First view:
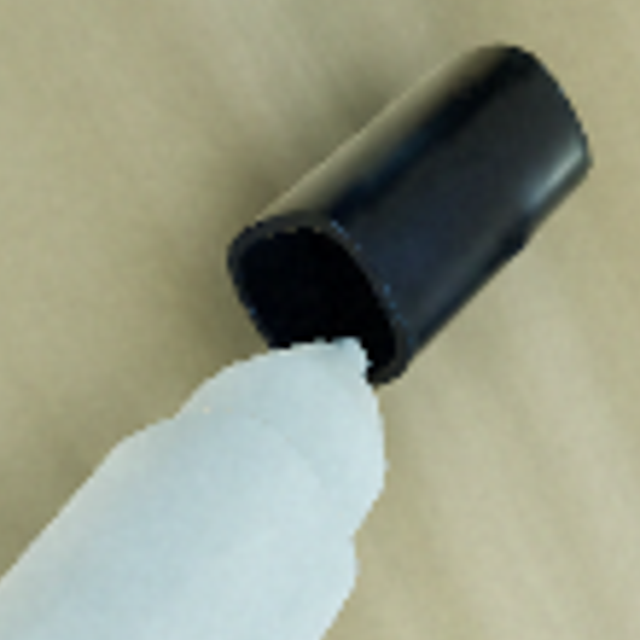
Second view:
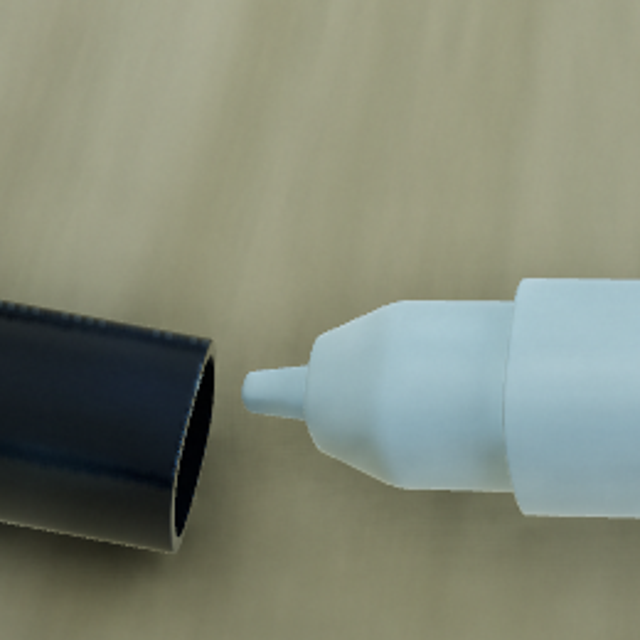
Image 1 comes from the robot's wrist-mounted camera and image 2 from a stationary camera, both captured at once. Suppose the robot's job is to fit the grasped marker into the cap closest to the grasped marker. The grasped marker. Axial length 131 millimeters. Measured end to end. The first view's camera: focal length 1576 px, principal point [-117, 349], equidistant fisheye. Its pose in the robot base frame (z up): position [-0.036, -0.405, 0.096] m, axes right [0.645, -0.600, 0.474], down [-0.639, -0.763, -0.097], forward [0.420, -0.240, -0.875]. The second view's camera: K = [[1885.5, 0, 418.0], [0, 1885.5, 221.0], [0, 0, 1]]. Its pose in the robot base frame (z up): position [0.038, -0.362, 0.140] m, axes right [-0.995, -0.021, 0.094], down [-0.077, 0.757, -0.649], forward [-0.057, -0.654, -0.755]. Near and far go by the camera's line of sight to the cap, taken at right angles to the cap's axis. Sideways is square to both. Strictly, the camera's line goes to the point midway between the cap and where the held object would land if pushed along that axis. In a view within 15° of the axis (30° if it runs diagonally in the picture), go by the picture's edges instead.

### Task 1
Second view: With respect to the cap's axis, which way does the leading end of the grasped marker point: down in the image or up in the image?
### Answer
Down
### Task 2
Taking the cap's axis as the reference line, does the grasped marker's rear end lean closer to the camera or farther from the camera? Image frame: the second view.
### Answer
Closer
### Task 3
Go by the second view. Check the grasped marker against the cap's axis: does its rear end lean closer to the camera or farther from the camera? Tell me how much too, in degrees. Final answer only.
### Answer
Closer, 13.1°
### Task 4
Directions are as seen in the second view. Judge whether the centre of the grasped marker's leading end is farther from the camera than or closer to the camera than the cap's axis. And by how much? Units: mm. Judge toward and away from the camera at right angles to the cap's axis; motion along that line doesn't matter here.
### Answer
Closer, 2.9 mm
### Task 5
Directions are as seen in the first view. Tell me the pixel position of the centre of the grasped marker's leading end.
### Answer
[351, 350]
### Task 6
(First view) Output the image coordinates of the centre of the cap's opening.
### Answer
[315, 306]
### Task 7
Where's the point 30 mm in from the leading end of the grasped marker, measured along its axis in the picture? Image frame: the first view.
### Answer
[199, 562]
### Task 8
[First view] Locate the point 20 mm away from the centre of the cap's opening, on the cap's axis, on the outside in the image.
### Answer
[171, 436]
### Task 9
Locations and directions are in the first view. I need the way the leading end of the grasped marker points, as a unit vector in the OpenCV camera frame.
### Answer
[0.57, -0.49, 0.66]
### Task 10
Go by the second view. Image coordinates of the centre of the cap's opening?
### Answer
[194, 446]
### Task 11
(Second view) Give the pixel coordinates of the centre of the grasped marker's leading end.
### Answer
[242, 392]
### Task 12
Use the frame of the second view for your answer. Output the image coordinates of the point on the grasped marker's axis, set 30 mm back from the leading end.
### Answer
[581, 398]
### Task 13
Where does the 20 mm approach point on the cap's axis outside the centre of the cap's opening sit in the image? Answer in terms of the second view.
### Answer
[415, 487]
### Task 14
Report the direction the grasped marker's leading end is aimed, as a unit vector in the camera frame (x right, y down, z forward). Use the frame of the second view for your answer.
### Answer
[-0.97, 0.00, 0.23]
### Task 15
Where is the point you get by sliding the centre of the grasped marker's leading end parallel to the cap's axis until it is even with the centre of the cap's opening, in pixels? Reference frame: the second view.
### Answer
[203, 384]
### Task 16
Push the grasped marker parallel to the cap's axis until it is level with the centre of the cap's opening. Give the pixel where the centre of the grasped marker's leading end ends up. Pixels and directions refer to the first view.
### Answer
[374, 328]
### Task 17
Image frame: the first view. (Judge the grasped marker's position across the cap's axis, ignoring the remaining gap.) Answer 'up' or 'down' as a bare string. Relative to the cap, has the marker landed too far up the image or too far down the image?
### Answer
down
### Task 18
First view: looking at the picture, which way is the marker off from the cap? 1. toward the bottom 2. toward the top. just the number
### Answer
1
